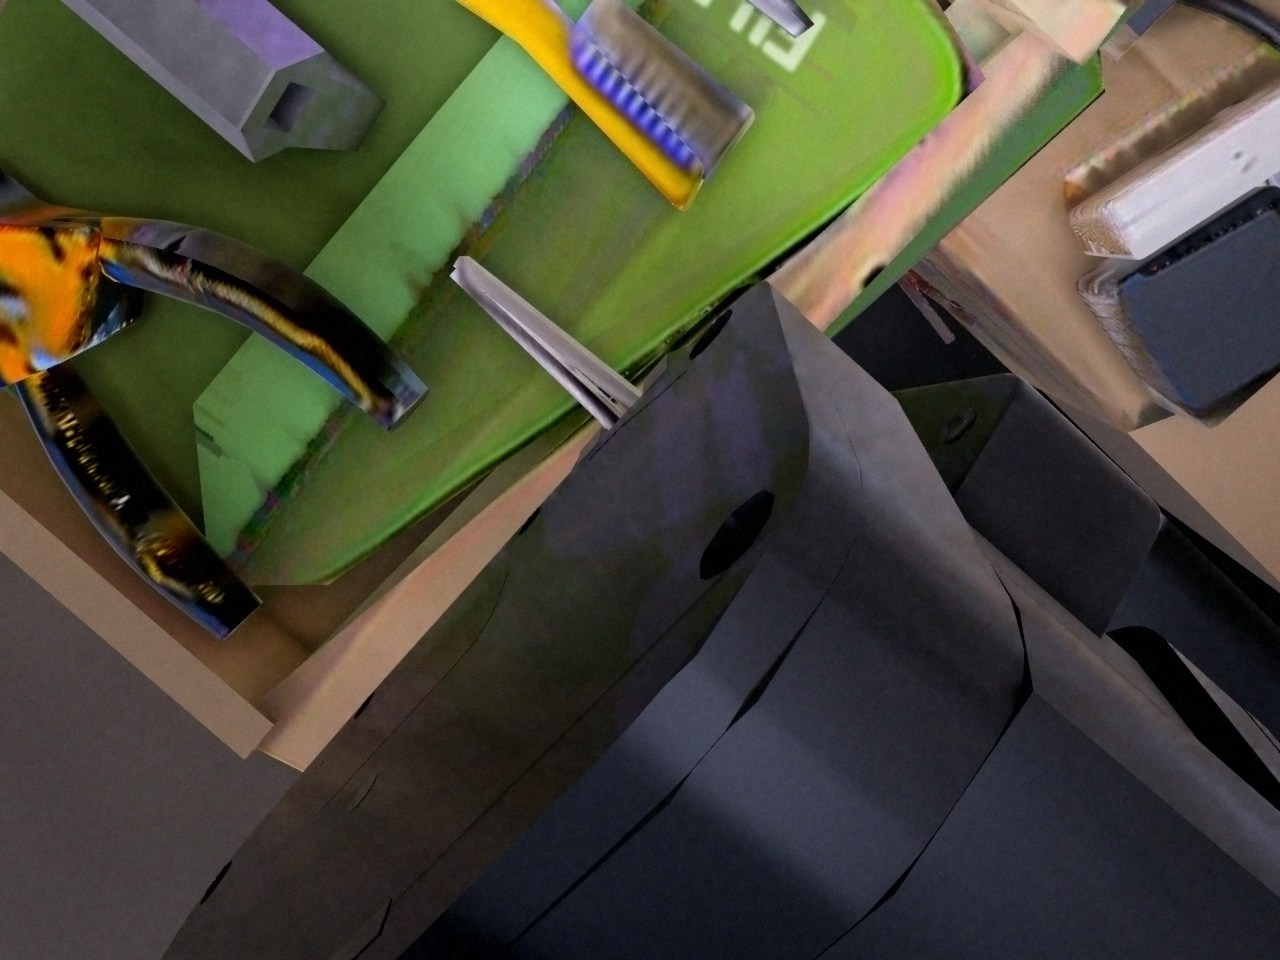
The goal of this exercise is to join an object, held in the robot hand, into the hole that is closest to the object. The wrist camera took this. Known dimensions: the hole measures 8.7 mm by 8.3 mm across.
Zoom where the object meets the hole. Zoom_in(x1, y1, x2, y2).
zoom_in(100, 0, 530, 430)
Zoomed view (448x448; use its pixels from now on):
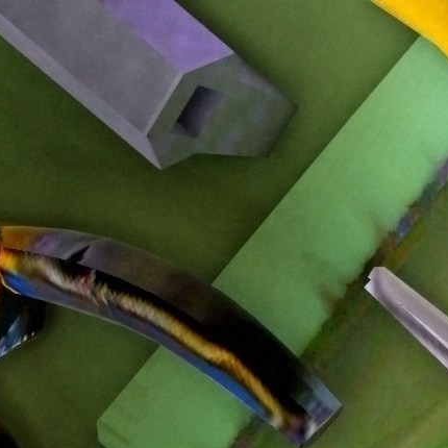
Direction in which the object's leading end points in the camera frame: [-0.76, -0.65, -0.05]
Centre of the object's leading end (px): (372,275)
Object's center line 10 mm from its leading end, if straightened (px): (419,314)
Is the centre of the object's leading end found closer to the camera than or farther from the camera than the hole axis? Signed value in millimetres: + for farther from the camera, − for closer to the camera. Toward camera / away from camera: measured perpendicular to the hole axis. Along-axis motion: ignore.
9.6
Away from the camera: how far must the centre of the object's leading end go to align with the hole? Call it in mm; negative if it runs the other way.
-9.6
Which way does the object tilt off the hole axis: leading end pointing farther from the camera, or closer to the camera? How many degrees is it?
Closer, 1°
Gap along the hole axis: 34.4 mm
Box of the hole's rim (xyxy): [168, 85, 224, 138]
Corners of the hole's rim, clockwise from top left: (198,85), (224,92), (196,138), (168,133)
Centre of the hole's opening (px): (197,112)
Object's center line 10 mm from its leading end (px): (419,315)
